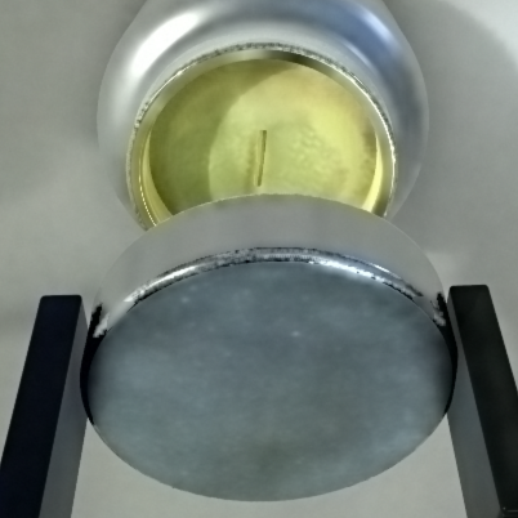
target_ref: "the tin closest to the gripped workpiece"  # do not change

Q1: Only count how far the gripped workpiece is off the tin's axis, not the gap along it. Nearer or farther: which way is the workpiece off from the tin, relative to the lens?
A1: Farther

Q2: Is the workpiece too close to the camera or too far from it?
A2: Too far
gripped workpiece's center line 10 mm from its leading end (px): [272, 375]

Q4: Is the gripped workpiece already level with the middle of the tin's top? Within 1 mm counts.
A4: no

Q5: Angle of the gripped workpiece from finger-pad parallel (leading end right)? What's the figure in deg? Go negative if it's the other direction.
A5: 0.0
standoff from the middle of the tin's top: 32 mm

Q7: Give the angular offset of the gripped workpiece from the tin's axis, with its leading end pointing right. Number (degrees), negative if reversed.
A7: -1.5
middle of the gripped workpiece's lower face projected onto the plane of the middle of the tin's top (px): [271, 233]
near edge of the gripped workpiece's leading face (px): [275, 191]
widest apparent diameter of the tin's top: 275 px
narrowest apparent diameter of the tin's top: 250 px

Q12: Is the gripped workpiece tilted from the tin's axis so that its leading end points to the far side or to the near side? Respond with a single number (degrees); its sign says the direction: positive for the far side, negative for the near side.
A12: -14.0

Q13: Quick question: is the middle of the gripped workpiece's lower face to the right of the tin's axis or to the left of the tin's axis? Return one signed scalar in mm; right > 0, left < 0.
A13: 2

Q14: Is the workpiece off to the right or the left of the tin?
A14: It's off to the right.
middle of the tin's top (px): [263, 174]
